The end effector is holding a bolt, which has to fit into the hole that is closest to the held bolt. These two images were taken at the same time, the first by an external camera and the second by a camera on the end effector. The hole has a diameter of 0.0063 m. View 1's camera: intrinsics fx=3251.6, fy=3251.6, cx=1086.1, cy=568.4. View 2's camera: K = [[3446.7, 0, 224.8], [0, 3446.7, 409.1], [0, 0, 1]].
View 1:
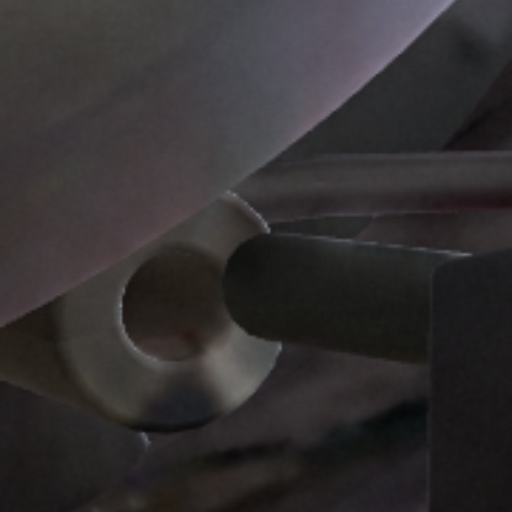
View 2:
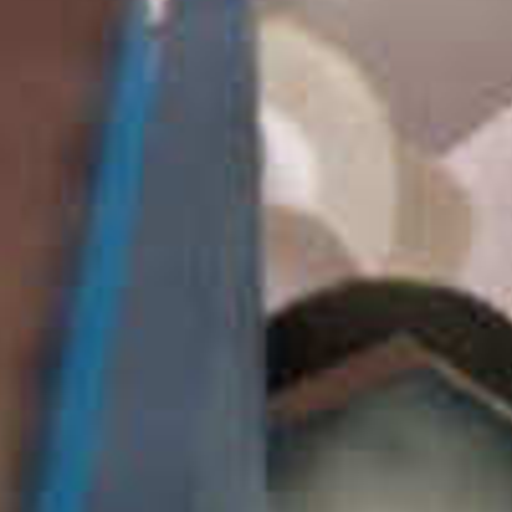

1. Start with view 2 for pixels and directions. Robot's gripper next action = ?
Tilt the bolt's rear end 4.4° toward the top of the picture, pivoting on its leading end. Move the bolt 1 mm to the left and 3 mm toward the top of the picture. Then slide it straight in.
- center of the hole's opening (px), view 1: (177, 308)
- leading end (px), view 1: (265, 285)
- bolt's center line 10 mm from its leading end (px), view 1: (357, 298)
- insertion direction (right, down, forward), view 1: [-0.68, -0.21, 0.71]
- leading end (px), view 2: (274, 277)
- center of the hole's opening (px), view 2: (230, 184)
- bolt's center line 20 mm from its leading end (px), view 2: (330, 379)
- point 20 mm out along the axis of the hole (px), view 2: (259, 223)
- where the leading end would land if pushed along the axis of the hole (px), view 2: (256, 251)
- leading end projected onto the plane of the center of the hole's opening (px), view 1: (169, 256)
